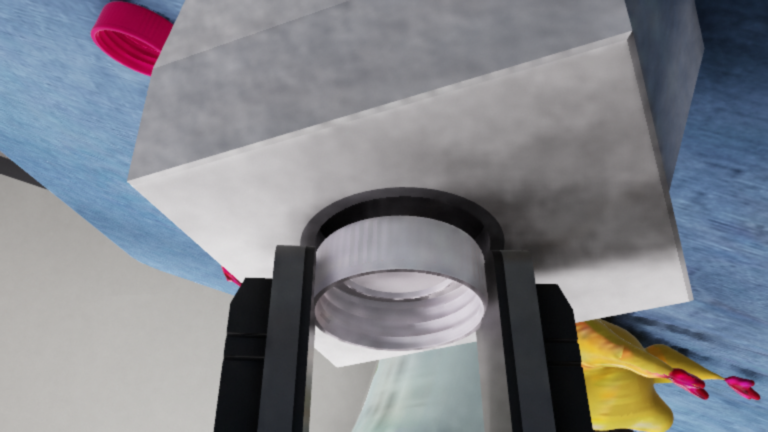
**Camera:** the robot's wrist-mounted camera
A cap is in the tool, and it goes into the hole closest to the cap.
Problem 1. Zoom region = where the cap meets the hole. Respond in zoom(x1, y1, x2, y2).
zoom(230, 40, 610, 420)
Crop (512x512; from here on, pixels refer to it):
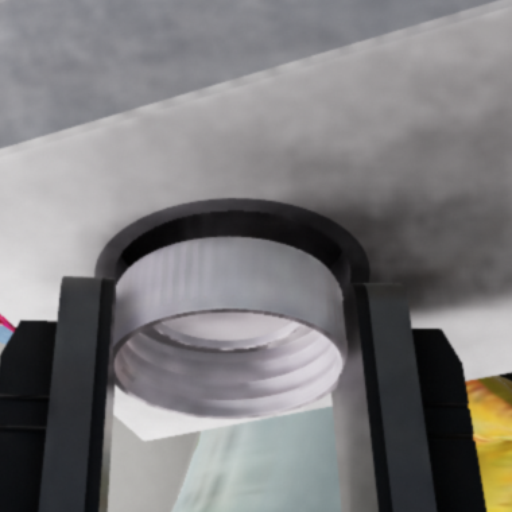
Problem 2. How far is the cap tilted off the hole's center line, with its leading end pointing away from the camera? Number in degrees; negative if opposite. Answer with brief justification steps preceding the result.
Leading end at (227, 295)
10 mm back along its center line: (227, 359)
If it were straight, that would be at (228, 358)
The difference has a component of 0.9 px farther from the camera
At about 3.6 px/mm, that's 0.9 / 3.6 = 0.2 mm
Its rear end leans asin(0.2 / 10) = 1° that way, so its leading end points closer to the camera
=> -1
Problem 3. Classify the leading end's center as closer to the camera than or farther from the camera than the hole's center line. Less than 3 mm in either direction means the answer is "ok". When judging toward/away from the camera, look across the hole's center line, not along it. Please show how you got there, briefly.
Leading end at (227, 295), hole at (232, 281)
Gap along the axis ≈ 1.5 mm
Pushed straight in, it lands at (227, 286)
Its miss has a component of 5.3 px farther from the camera
Scale that way ≈ 3.87 px/mm
Offset = 5.3 / 3.87 = 1.4 mm
=> ok
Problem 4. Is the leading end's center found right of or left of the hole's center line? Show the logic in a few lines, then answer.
Leading end at (227, 295), hole at (232, 281)
Gap along the axis ≈ 1.5 mm
Pushed straight in, it lands at (227, 286)
Its miss has a component of 5.1 px left
Scale that way ≈ 7.14 px/mm
Offset = 5.1 / 7.14 = 0.7 mm
=> Left
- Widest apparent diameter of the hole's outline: 237 px
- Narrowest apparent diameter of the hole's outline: 129 px
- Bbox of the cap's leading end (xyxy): [113, 232, 341, 349]
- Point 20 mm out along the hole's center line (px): (234, 411)
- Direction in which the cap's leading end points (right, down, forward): [0.00, -0.83, 0.56]
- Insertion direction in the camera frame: [0.00, -0.82, 0.58]
